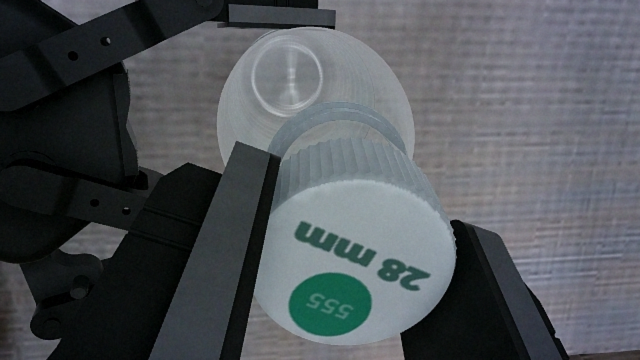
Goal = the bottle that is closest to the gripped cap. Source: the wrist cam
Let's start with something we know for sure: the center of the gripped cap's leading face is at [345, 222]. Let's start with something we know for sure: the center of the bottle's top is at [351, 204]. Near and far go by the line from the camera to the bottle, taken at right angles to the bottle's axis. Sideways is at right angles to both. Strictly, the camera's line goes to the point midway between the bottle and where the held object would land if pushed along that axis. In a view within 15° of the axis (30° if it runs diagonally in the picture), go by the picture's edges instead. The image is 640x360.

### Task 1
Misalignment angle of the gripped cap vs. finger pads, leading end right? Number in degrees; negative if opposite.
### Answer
0
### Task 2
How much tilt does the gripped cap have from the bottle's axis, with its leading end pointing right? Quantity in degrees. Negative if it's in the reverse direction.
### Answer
8
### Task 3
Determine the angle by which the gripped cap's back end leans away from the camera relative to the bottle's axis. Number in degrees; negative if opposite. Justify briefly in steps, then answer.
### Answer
Leading end at [345, 222]
10 mm back along its center line: [351, 258]
If it were straight, that would be at [357, 250]
The difference has a component of 5.4 px farther from the camera
At about 5.94 px/mm, that's 5.4 / 5.94 = 0.9 mm
Its back end leans asin(0.9 / 10) = 5° that way, so its leading end points closer to the camera
Final answer: 5
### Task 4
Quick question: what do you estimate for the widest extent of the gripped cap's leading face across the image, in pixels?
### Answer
184 px
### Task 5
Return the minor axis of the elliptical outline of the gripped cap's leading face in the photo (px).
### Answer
155 px
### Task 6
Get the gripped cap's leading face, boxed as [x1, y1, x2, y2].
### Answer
[253, 136, 435, 293]
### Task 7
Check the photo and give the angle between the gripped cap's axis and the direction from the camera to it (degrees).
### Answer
33°
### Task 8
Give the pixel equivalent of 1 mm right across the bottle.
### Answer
5.5
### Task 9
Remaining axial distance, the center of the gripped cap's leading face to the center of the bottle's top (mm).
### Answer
5.2 mm
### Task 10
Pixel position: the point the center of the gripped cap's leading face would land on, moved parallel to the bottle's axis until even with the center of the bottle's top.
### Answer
[340, 210]
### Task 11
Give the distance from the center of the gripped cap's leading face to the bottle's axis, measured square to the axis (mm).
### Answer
2.3 mm
